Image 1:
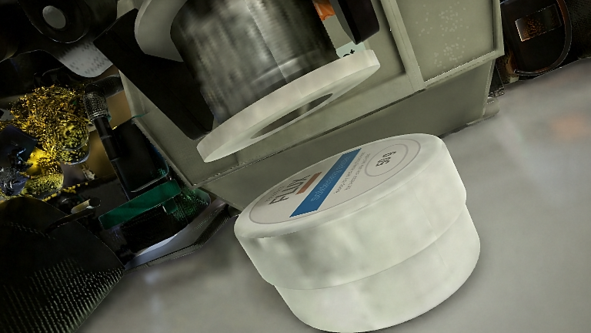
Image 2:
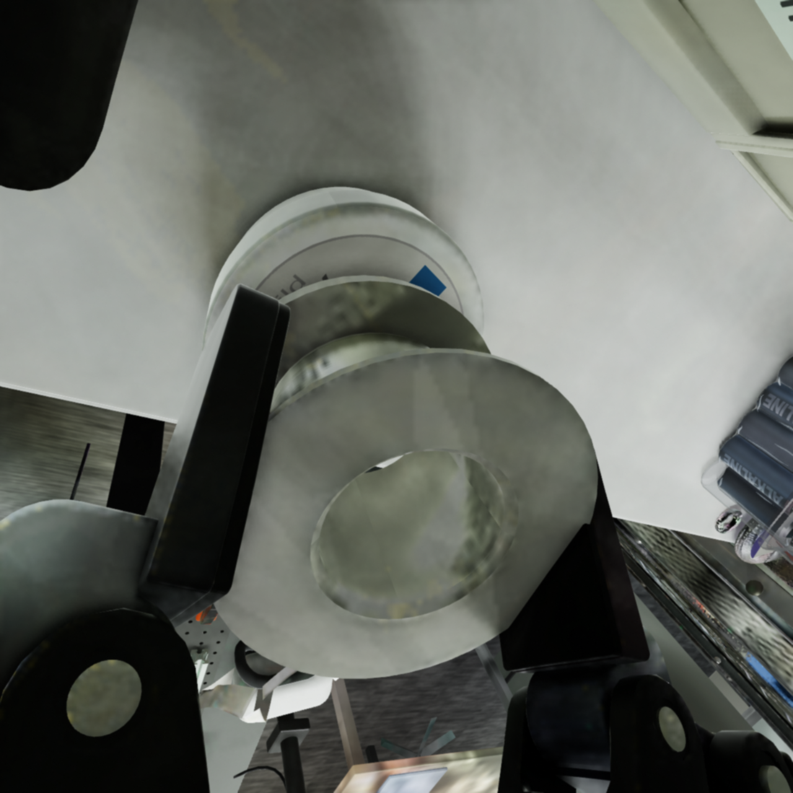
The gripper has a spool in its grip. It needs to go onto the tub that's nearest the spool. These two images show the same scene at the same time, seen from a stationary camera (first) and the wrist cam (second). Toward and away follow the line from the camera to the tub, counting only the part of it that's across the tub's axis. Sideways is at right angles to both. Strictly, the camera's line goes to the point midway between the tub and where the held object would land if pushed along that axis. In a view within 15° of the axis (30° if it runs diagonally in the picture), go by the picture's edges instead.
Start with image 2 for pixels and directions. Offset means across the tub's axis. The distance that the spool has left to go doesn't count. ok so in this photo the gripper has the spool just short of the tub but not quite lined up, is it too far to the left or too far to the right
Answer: too far to the left
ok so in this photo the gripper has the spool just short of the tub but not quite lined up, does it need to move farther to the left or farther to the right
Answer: farther to the right
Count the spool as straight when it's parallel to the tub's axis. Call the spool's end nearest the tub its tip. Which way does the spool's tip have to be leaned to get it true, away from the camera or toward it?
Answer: Toward
